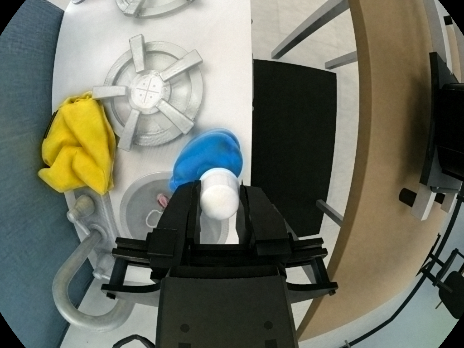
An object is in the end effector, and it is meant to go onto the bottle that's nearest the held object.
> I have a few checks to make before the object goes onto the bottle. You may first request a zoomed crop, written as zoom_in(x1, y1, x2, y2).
zoom_in(180, 140, 280, 240)
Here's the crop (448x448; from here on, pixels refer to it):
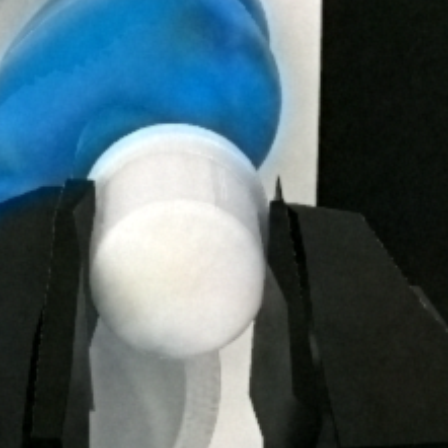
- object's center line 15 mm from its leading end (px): (176, 255)
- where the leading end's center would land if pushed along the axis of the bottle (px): (172, 209)

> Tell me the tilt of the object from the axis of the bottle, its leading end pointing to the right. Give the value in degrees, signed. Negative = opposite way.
1
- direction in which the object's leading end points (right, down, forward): [-0.09, -0.28, 0.95]

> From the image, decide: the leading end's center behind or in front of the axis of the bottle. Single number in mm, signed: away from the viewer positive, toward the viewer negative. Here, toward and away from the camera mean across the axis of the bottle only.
4.8

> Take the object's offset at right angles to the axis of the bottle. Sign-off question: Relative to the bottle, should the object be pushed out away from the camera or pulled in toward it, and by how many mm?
In toward the camera, 4.8 mm
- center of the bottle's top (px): (128, 179)
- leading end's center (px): (173, 211)

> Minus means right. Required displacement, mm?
5.9 mm
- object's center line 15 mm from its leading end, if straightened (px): (179, 255)
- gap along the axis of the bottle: 0.9 mm
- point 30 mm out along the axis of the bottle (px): (127, 271)
